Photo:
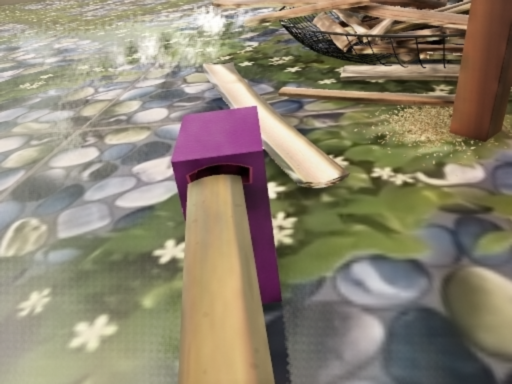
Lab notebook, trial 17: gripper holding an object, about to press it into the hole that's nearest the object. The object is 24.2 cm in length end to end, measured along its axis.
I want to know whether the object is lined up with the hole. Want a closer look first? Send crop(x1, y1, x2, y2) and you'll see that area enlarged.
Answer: crop(90, 150, 280, 340)
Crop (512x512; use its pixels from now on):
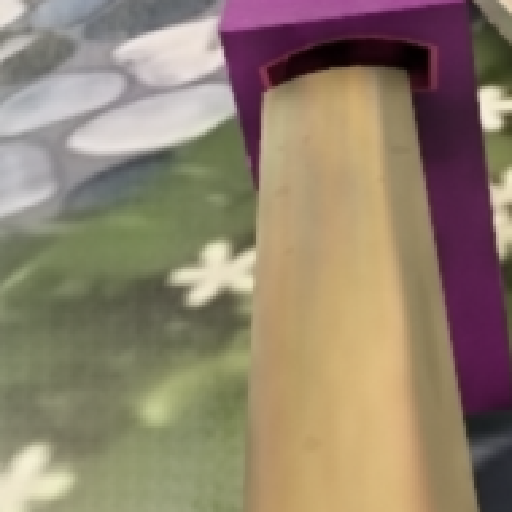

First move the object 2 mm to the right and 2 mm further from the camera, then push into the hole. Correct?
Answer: No. That move goes the wrong way. Tilt the object's tail end 3 deg to the left, pivoting on its leading end. Move the object 2 mm to the right and 2 mm nearer to the camera. Then guide it straight in.
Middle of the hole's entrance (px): [349, 68]
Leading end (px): [336, 87]
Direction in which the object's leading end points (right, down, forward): [-0.10, -0.49, 0.86]
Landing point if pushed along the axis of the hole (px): [337, 81]
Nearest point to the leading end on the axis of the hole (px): [349, 74]
